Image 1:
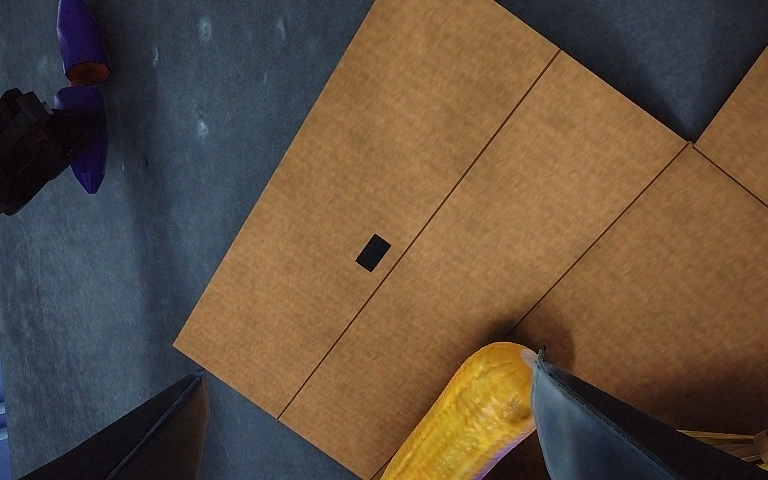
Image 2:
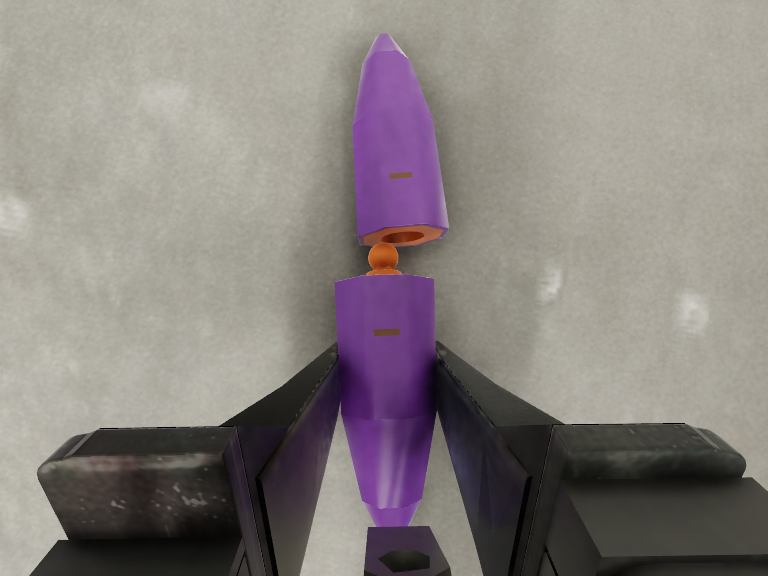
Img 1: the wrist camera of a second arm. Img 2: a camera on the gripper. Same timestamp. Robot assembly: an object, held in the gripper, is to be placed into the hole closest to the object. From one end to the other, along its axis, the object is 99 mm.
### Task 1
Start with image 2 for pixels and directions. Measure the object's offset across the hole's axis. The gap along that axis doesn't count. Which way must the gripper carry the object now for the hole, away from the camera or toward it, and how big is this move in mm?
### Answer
Away from the camera, 7.7 mm.
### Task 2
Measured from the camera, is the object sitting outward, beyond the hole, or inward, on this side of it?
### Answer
Inward
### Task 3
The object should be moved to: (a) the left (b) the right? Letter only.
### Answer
b
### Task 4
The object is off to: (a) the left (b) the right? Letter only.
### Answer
a
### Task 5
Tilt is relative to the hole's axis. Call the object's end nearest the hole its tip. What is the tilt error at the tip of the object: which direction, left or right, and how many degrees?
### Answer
Right, 3°
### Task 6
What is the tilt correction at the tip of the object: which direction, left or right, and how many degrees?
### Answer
Left, 3°
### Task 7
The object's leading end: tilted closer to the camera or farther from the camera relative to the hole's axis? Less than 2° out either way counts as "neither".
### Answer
Farther
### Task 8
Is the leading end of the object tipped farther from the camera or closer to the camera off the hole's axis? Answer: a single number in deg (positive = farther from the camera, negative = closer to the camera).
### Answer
+4
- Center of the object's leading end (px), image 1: (77, 80)
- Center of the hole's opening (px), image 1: (89, 73)
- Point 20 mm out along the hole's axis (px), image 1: (94, 94)
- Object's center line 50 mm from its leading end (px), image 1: (84, 135)
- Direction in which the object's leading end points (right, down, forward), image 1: [-0.24, -0.94, 0.25]
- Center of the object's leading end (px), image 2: (382, 243)
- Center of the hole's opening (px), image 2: (402, 237)
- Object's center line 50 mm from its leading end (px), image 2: (387, 383)
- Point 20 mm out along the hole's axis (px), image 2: (407, 288)
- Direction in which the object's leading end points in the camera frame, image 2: [-0.03, -0.99, 0.15]
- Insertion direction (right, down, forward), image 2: [-0.09, -0.99, 0.09]
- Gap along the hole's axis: 3.3 mm
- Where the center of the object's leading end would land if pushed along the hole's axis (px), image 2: (382, 234)
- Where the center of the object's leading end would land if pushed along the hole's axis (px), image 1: (76, 77)
